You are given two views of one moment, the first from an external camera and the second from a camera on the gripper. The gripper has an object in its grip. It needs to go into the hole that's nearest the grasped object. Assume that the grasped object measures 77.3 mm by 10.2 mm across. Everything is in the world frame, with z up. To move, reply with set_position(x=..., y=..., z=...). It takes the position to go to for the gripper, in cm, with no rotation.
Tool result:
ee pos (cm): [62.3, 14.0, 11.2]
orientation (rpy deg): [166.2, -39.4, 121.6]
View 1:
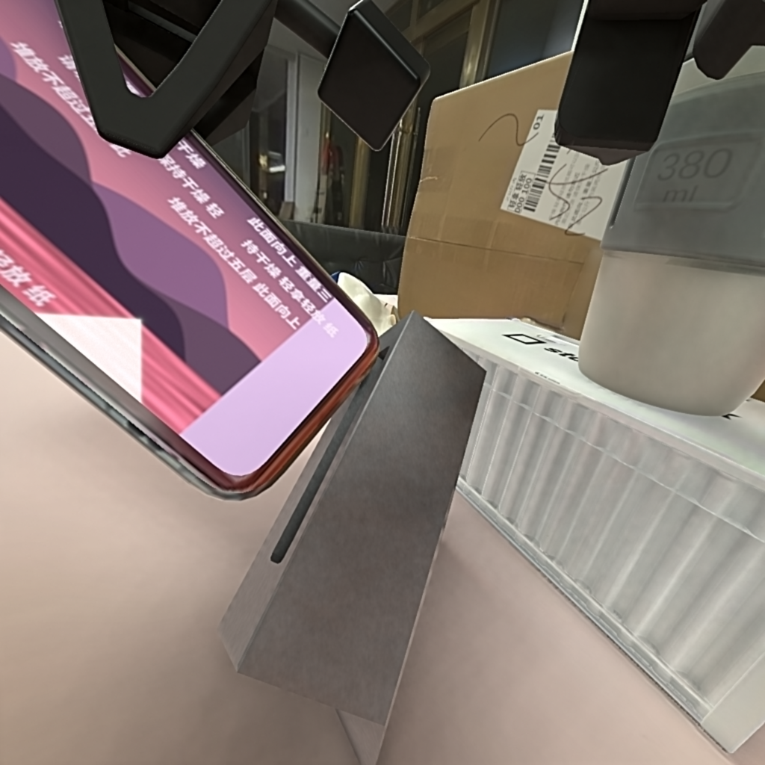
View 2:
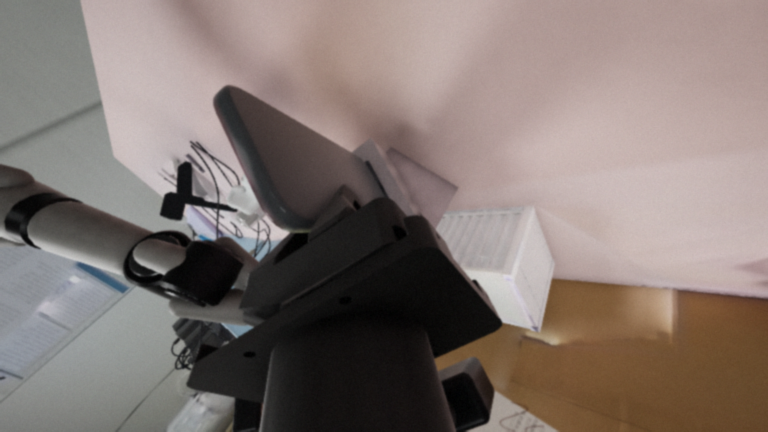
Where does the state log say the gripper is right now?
[62.3, 14.0, 11.2]
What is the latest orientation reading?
[166.2, -39.4, 121.6]
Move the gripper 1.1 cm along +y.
set_position(x=62.3, y=15.1, z=11.2)
